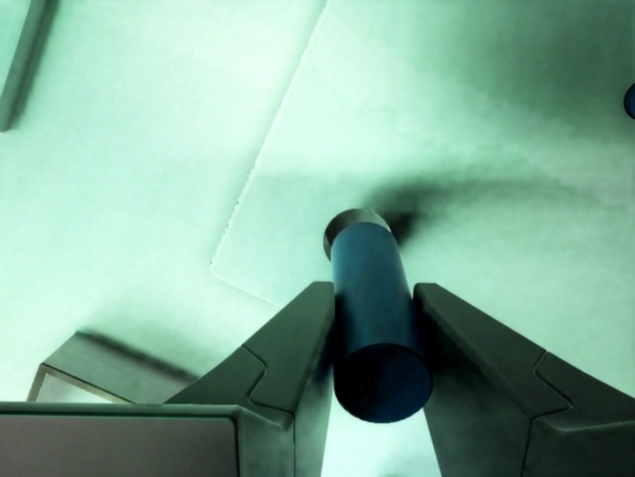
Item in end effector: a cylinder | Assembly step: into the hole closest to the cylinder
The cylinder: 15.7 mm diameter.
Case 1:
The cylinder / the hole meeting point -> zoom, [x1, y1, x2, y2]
[210, 130, 520, 440]
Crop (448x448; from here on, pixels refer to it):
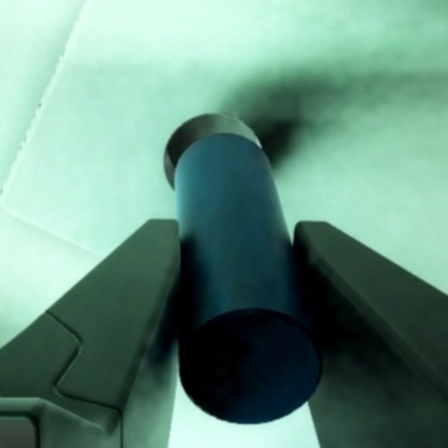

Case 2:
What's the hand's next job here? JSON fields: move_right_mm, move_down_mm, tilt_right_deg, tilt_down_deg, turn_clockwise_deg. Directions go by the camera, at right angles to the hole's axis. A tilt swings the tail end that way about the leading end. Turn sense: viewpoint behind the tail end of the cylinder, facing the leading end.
{"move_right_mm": -1.4, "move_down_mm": -0.5, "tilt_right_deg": -2, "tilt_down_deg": -10, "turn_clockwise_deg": 0}
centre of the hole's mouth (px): (213, 162)
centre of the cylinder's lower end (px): (223, 176)
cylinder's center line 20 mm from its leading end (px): (231, 237)
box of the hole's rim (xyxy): [164, 113, 262, 208]
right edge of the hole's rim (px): (263, 162)
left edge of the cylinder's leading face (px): (174, 176)
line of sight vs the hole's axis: 14.8 degrees
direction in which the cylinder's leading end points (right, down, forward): [0.01, -0.41, 0.91]

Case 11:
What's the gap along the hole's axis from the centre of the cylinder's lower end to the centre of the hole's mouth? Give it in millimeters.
Hard to tell when looking along the axis: roughly 2 to 17 mm. A side view would help.
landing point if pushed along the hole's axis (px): (221, 165)
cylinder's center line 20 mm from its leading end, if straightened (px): (228, 215)
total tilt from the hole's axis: 10.0 degrees
